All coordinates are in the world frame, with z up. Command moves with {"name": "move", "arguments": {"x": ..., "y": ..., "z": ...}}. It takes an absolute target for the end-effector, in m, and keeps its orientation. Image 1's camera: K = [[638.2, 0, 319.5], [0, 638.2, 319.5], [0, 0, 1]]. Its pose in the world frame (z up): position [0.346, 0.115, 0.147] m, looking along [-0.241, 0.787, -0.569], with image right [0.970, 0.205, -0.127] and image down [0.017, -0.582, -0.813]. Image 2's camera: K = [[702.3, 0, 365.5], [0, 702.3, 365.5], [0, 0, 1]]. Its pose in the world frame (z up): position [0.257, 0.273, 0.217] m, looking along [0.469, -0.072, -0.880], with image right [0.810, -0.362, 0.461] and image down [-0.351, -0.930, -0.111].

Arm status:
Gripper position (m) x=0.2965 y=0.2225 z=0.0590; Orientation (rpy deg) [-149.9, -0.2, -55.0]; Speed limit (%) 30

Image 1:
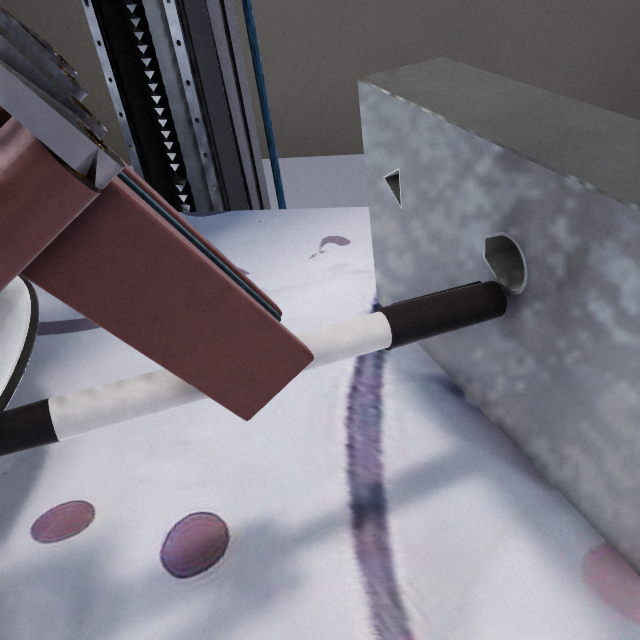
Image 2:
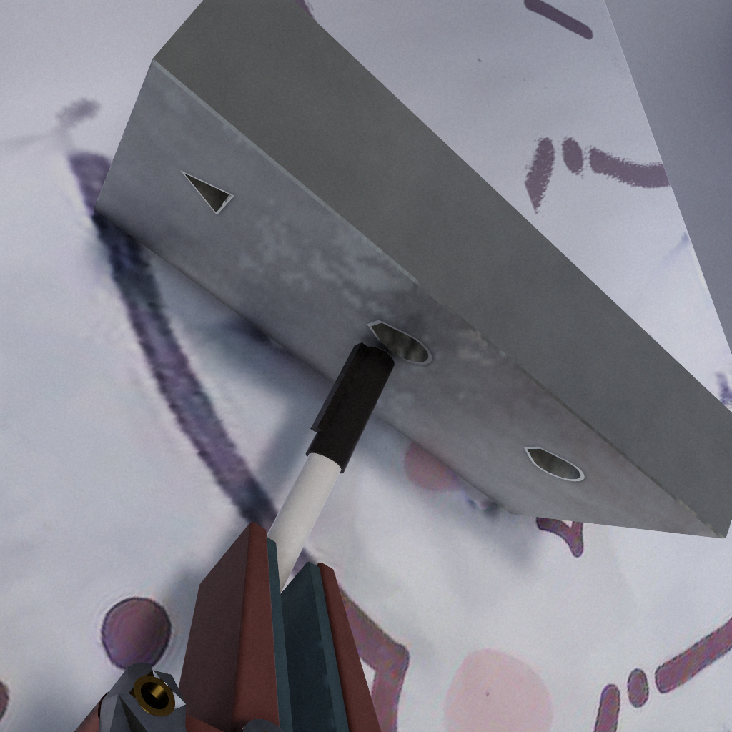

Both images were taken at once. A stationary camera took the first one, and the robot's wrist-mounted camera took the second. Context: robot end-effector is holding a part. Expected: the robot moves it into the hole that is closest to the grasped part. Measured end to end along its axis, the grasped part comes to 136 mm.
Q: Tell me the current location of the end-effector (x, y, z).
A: x=0.2965 y=0.2225 z=0.0590
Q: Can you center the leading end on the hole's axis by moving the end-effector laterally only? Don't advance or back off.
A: {"name": "move", "arguments": {"x": 0.2968, "y": 0.2221, "z": 0.0694}}
